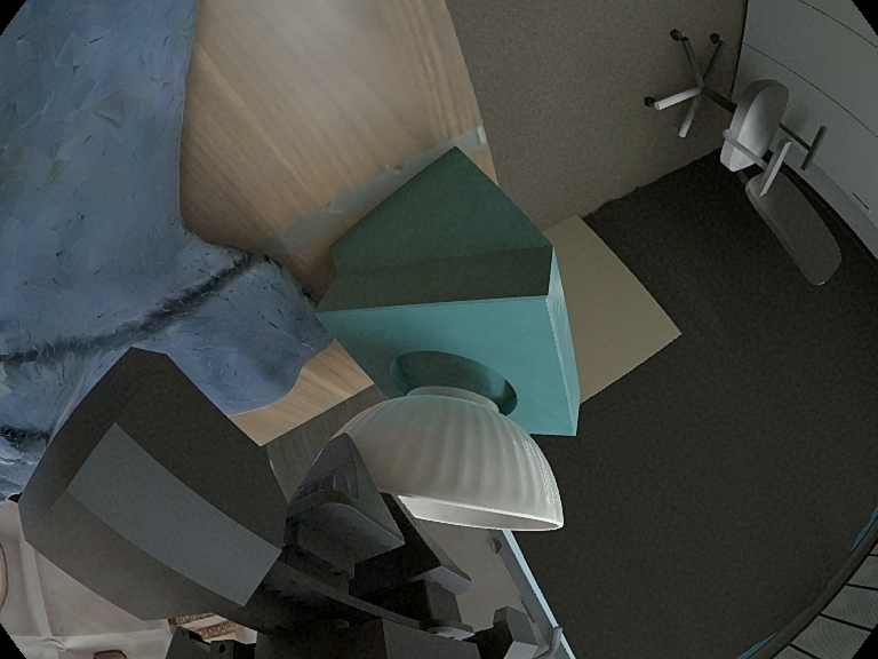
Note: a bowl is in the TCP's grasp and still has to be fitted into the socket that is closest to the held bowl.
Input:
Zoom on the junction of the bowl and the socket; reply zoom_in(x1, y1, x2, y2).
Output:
zoom_in(310, 290, 570, 550)
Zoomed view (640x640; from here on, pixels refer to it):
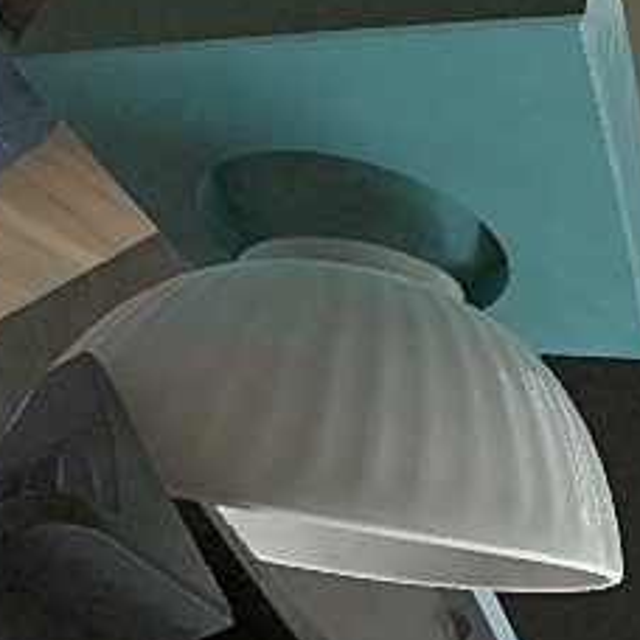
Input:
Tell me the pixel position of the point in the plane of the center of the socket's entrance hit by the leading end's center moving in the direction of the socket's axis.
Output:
(358, 259)
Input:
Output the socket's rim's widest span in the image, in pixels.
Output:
325
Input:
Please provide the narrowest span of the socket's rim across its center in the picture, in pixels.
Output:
150
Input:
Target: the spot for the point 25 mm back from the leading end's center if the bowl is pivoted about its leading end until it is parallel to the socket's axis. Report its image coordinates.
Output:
(320, 379)
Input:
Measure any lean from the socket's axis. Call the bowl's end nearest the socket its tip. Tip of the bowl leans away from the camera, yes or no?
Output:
No
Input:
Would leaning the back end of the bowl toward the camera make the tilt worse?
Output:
No
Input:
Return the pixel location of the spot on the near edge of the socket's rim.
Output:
(373, 164)
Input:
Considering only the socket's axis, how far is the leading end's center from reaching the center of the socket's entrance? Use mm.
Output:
8.2 mm
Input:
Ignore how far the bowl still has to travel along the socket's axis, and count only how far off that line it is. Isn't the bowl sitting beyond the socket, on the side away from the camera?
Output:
Yes
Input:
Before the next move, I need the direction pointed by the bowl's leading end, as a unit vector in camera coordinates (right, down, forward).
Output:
[0.18, -0.82, 0.54]
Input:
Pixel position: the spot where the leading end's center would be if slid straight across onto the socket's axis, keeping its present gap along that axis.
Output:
(340, 277)
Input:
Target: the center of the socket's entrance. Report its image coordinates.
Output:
(349, 248)
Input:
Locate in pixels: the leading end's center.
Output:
(349, 287)
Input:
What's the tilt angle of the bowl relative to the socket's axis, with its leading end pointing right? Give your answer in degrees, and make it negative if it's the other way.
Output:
-6
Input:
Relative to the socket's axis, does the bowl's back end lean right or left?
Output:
right
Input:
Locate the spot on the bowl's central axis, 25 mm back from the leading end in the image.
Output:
(332, 384)
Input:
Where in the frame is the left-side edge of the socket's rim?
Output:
(195, 200)
